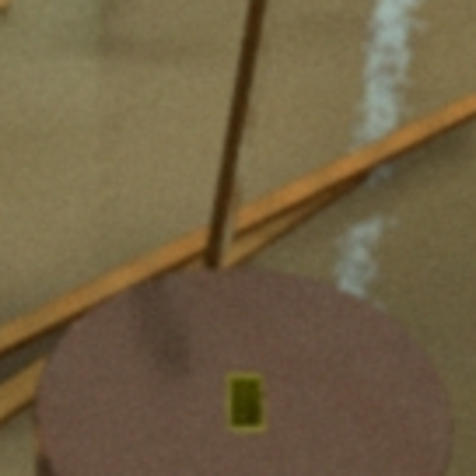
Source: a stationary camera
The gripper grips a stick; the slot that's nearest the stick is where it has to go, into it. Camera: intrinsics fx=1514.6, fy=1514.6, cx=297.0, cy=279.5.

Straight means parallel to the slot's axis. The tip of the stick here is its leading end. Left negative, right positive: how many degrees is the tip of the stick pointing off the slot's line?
-5°

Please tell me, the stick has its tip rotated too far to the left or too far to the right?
Too far to the left.

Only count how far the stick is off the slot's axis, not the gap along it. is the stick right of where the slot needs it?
no

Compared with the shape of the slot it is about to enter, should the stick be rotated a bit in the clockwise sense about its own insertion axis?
No

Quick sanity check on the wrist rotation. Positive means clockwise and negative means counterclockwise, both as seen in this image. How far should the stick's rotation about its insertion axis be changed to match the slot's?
-18°

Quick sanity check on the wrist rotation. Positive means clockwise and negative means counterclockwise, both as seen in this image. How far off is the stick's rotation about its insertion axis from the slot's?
18°
